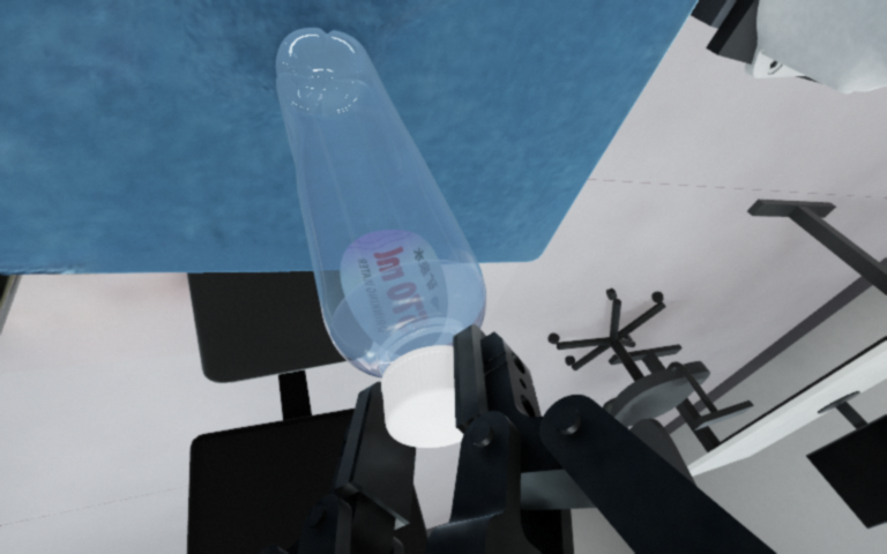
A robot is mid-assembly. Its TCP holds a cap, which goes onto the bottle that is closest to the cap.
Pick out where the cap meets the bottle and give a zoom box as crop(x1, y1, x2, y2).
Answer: crop(300, 270, 490, 460)
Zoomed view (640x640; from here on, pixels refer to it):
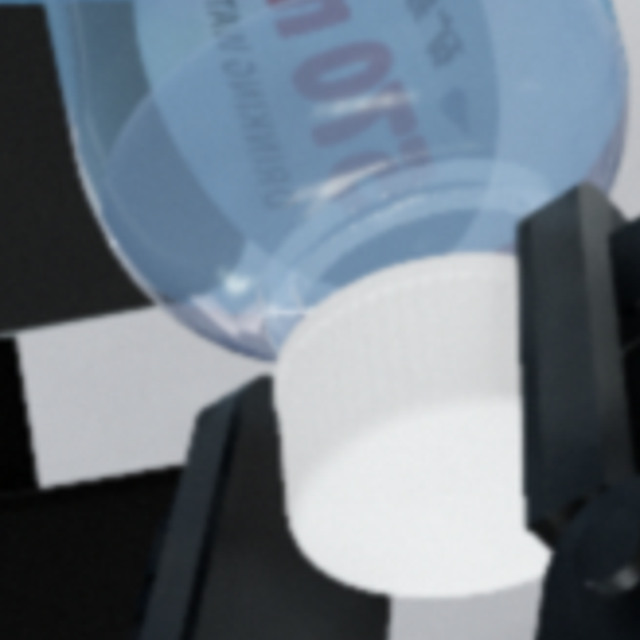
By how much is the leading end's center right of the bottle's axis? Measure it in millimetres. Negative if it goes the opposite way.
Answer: -0.5
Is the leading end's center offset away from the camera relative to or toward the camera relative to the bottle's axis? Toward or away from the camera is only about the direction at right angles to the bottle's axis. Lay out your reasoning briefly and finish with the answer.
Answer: Leading end at (447, 366), bottle at (426, 290)
Gap along the axis ≈ 9.3 mm
Pushed straight on, it lands at (418, 283)
Its miss has a component of 9.5 px toward the camera
Scale that way ≈ 5.11 px/mm
Offset = 9.5 / 5.11 = 1.9 mm
Final answer: toward
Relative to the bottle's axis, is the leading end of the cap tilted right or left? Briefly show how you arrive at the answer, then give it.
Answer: Leading end at (447, 366)
10 mm back along its center line: (463, 459)
If it were straight, that would be at (482, 463)
The difference has a component of 16.3 px left
At about 11.43 px/mm, that's 16.3 / 11.43 = 1.4 mm
Its rear end leans asin(1.4 / 10) = 8° that way, so its leading end points right
Final answer: right
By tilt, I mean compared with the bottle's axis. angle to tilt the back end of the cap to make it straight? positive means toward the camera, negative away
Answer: -10°
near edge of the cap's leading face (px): (414, 259)
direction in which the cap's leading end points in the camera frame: [-0.16, -0.65, 0.75]
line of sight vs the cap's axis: 54°
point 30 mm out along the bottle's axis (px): (530, 581)
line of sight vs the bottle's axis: 61°
